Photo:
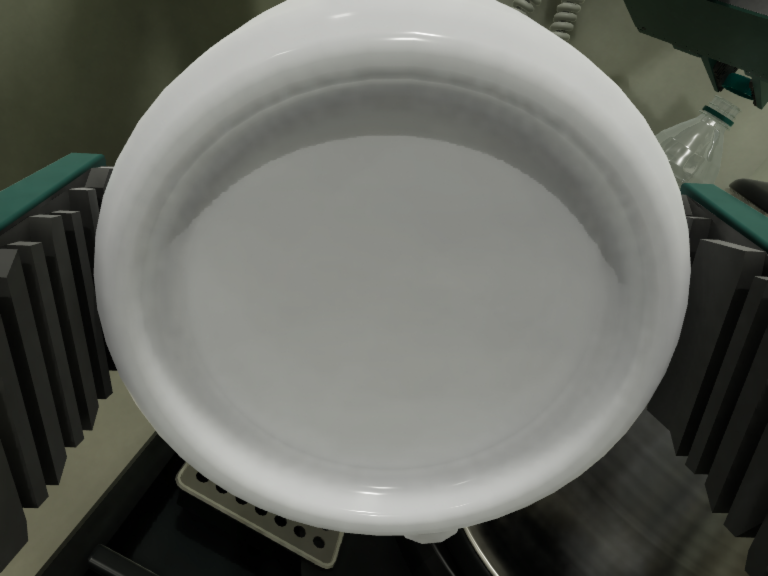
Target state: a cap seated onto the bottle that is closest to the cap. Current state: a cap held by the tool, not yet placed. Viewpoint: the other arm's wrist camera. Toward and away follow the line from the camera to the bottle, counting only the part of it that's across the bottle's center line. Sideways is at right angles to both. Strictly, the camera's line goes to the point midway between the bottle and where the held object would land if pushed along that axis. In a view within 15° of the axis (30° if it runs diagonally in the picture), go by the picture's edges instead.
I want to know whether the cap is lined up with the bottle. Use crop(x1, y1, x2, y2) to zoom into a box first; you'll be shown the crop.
crop(668, 60, 768, 160)
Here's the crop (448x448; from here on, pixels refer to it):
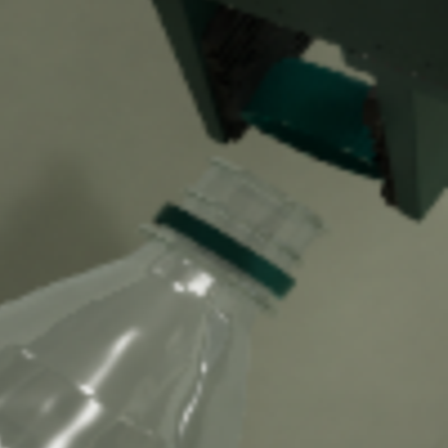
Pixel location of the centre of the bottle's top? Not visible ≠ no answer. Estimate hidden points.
[271, 192]
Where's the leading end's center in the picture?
[317, 148]
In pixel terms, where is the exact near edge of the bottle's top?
[275, 187]
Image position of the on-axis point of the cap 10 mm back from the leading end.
[347, 100]
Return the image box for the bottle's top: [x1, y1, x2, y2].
[210, 154, 333, 229]
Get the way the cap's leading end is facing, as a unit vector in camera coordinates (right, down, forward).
[-0.41, 0.84, 0.35]
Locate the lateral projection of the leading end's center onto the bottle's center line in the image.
[311, 142]
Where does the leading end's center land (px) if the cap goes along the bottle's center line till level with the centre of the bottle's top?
[277, 197]
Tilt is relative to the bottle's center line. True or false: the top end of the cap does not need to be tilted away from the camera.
True
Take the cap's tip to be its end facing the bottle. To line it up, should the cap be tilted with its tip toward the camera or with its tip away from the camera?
Tilt it 2° with its tip away from the camera.
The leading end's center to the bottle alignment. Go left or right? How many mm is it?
Left, 1.5 mm
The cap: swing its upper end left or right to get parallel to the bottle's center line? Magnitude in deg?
Right, 7 deg
